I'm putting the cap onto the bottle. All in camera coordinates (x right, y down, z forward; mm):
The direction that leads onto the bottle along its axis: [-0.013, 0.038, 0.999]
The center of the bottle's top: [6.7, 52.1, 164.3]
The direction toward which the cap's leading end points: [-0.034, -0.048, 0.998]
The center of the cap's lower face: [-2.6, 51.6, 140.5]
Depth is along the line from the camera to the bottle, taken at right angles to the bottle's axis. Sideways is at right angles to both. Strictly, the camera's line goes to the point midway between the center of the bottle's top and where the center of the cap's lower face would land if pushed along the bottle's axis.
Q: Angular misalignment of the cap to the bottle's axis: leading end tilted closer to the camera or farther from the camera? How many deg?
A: 5° closer

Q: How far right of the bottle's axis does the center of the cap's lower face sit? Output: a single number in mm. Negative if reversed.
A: -9.6

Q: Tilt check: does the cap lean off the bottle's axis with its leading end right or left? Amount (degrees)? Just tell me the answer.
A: 1° left
